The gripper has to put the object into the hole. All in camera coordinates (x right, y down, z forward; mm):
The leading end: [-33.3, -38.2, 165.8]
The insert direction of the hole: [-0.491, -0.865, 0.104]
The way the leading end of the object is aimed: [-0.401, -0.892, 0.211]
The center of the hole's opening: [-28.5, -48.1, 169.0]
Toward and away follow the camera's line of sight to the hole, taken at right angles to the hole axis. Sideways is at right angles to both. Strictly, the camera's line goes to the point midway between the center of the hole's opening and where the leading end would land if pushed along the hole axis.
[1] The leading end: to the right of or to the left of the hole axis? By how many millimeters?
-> 9.2 mm left

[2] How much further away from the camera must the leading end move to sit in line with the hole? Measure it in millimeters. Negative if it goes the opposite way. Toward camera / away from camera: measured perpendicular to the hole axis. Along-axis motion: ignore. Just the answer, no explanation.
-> 2.2

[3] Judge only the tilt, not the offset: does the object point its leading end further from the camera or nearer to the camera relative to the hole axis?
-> further

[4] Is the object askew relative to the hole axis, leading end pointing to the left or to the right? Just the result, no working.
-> right
